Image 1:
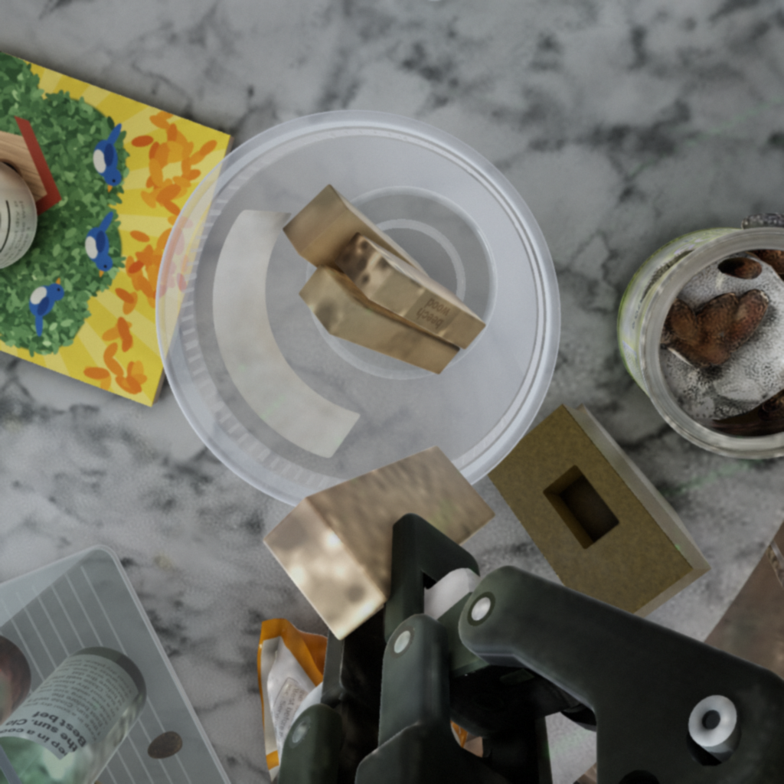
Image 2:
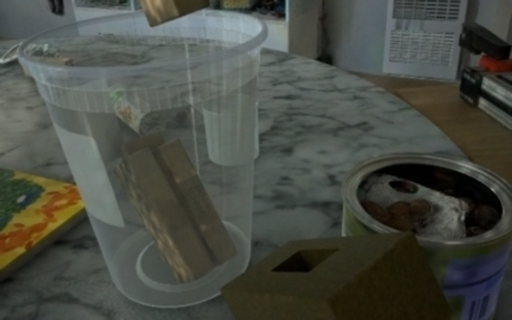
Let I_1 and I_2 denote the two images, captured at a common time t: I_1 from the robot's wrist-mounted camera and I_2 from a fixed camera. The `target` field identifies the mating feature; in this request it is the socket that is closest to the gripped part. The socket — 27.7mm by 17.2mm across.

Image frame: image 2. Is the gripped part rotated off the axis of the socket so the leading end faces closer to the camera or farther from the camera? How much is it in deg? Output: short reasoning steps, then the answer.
If it were straight, the gripped part would be seen about 106° from end-on
It's seen about 90° from end-on
Its tail end leans 106 - 90 = 16° closer to the camera, so its leading end points farther from the camera
Answer: 16° farther
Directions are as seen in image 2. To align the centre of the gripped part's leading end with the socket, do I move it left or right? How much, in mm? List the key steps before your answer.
Leading end at x=179, y=17, socket at x=303, y=260
Gap along the axis ≈ 104.9 mm
Pushed straight in, it lands at x=303, y=262
Its miss has a component of 1.2 px left
Scale that way ≈ 2.56 px/mm
Offset = 1.2 / 2.56 = 0.5 mm
Answer: 0.5 mm right
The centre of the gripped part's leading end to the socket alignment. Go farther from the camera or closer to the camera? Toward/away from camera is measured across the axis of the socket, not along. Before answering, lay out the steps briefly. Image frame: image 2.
Image 2: leading end at x=179, y=17, socket at x=303, y=260
Image 1: leading end at x=448, y=495, socket at x=580, y=506
Let g be the gap along the axis, d the offset away from image 2's camera, and s the offset to the right in image 2
s ≈ -0.5 mm
In image 2 it looks 100.1 mm out along the axis: 0.96 g + 0.28 d = 100.1
In image 1 it looks 2.5 mm across the axis (down is positive): -0.96 d - 0.27 s = 2.5
Solving: g = 105.0 mm, d = -2.5 mm
Answer: farther
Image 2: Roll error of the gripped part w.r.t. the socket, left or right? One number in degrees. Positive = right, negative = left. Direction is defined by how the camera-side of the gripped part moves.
1
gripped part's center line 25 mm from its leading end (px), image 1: x=415, y=514
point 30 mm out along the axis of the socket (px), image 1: x=550, y=502
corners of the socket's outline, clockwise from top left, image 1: x=542, y=491, x=575, y=463, x=620, y=522, x=584, y=550
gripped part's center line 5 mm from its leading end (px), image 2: x=174, y=4
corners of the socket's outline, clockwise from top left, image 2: x=269, y=271, x=299, y=250, x=340, y=248, x=308, y=272
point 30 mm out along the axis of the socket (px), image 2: x=269, y=192
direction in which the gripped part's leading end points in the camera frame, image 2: [0.32, 0.89, 0.32]
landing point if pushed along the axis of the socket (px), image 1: x=579, y=513
